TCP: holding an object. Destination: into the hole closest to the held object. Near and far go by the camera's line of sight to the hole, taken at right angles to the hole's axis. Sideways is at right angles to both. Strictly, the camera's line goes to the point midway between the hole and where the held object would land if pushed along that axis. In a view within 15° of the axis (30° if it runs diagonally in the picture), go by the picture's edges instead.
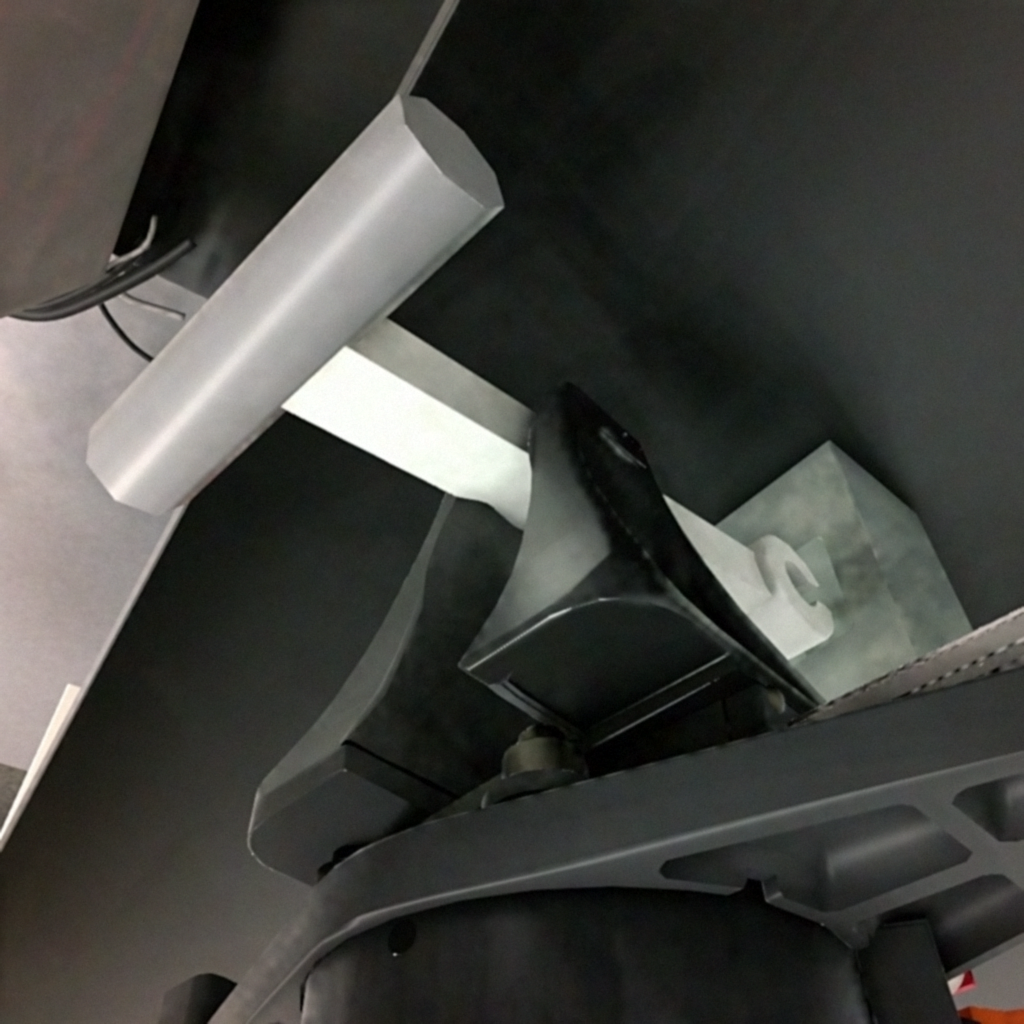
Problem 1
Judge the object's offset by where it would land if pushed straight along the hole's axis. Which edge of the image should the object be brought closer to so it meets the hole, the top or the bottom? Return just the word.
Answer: top

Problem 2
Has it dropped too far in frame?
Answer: Yes

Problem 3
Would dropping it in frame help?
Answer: No

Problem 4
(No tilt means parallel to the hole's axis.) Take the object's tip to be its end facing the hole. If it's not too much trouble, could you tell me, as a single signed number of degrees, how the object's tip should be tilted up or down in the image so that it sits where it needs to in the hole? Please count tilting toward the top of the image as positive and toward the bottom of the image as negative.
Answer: -3°

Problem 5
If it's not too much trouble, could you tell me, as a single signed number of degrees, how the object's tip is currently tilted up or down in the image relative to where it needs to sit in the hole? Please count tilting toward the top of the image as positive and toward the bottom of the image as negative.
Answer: +3°

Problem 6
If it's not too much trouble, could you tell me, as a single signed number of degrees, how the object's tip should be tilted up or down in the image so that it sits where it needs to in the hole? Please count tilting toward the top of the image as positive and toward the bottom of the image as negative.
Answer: -3°

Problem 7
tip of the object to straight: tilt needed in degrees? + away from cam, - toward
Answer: -16°

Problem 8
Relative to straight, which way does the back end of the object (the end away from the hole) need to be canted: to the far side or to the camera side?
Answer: Far side

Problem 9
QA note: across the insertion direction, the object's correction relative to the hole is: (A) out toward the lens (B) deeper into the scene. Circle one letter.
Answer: B
